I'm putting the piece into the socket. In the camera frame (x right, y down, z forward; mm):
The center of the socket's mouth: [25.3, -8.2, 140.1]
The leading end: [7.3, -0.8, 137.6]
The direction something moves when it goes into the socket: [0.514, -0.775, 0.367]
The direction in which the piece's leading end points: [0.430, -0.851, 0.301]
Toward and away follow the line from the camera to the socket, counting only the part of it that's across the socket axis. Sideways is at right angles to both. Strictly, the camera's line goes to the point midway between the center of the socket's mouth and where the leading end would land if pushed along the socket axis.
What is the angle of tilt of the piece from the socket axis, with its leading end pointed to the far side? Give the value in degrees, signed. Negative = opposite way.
-4

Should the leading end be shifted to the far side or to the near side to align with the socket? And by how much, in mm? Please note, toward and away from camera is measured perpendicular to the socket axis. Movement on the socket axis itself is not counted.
near side, 2.6 mm

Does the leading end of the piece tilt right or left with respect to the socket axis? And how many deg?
left, 6 degrees

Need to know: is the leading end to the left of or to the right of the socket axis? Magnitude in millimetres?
left, 11.2 mm
